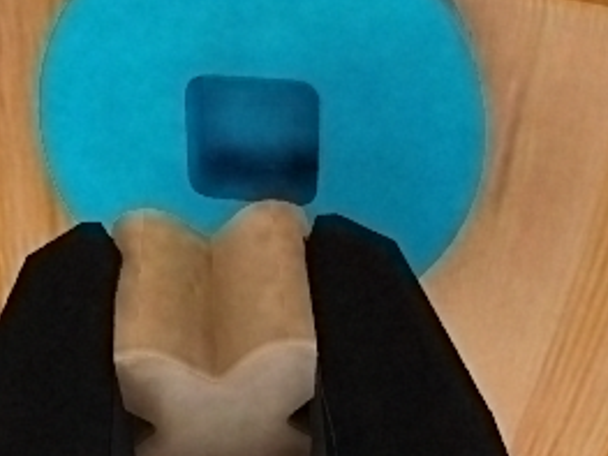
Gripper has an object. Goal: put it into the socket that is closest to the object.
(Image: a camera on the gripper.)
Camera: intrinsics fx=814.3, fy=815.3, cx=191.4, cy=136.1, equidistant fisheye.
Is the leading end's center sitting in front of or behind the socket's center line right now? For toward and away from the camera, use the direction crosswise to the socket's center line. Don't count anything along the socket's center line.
in front

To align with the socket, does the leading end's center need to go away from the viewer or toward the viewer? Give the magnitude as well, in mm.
away, 4.5 mm

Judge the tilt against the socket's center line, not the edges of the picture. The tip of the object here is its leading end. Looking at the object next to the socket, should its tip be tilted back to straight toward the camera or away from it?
Its tip should be tilted back away from the camera.

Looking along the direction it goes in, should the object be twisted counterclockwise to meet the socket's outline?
No.

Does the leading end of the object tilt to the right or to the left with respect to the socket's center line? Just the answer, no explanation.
left

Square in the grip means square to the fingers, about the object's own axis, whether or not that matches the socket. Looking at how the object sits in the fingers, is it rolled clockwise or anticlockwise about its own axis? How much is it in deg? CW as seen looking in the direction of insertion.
anticlockwise, 1°

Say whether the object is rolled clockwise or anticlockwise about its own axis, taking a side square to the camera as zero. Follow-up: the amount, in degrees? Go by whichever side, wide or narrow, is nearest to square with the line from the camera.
anticlockwise, 2°

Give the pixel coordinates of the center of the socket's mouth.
(251, 141)

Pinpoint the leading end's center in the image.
(213, 279)

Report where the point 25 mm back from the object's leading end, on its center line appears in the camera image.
(220, 425)

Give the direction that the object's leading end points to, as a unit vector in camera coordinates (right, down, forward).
[-0.01, -0.54, 0.84]

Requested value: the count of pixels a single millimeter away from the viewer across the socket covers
4.6

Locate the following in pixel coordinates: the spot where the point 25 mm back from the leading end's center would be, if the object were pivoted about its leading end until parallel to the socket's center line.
(164, 400)

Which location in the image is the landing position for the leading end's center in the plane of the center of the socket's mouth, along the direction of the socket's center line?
(273, 127)
